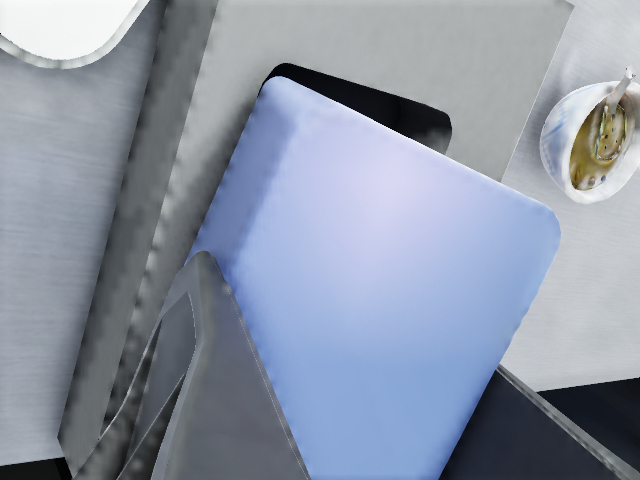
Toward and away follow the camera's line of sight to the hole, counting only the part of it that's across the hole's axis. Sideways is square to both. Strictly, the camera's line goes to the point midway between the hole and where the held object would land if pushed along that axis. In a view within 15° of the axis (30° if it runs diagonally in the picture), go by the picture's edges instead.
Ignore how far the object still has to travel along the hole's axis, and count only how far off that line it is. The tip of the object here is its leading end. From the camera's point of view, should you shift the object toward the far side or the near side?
The far side

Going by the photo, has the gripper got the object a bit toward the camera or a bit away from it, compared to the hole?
A bit toward the camera, 6.9 mm.

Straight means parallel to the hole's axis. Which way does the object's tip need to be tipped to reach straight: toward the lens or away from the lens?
Toward the lens, by 16°.

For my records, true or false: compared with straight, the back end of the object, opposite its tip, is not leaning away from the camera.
True

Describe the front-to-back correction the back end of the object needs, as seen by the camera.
Leaning away from the camera

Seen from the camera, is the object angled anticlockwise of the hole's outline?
No

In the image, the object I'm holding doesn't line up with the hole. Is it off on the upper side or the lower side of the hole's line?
lower

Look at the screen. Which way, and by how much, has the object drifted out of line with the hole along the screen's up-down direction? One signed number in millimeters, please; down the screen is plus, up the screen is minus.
+9.1 mm
